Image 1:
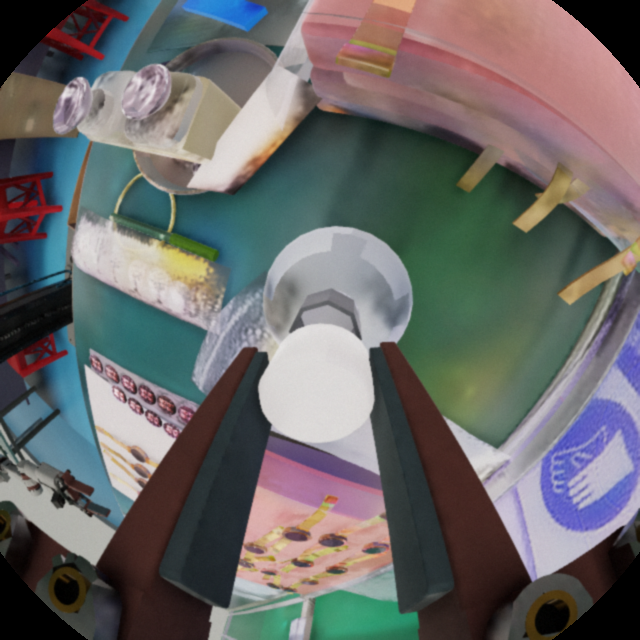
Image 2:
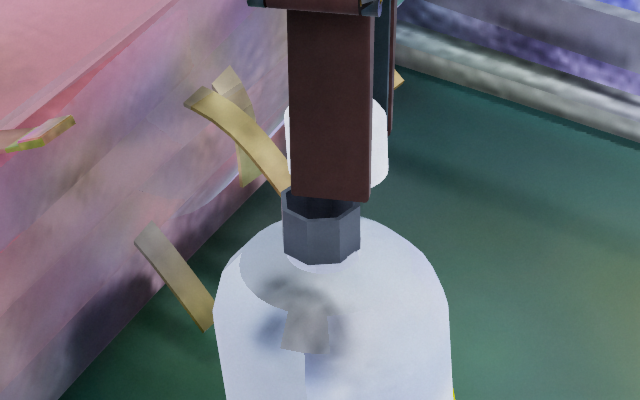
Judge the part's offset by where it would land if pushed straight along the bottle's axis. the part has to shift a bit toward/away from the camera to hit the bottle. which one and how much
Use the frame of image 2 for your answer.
away, 1.3 mm
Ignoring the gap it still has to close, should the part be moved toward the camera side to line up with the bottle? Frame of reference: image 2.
No
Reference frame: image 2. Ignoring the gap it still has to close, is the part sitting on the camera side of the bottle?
Yes
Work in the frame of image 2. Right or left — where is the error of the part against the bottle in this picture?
Right
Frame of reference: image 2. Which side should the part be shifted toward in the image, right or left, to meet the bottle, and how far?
Left, 5.3 mm
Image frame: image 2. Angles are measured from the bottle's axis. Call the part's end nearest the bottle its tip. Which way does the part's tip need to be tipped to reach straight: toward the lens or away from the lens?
Away from the lens, by 3.5°.
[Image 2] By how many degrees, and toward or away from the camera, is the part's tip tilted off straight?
3.5 degrees, toward the camera.
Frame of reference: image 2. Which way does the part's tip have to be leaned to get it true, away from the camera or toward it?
Away
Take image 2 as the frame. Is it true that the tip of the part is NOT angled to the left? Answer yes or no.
no
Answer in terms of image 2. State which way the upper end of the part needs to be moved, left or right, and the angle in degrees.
Left, 1.9 degrees
